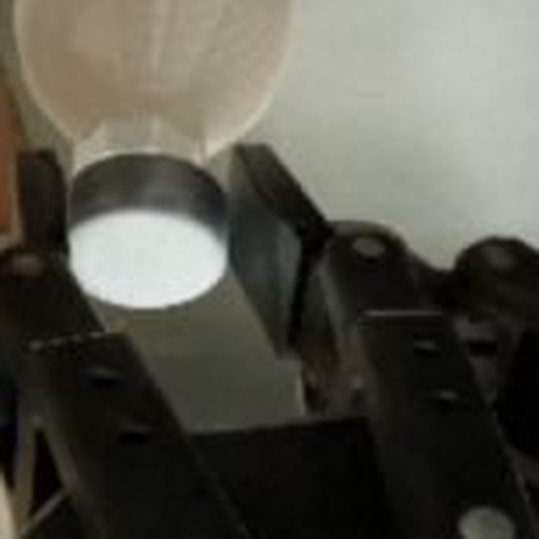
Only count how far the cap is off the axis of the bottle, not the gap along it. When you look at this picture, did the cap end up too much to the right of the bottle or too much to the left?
right
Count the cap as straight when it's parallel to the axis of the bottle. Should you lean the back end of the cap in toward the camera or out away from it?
toward
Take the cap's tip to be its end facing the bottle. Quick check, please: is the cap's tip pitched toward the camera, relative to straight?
Yes
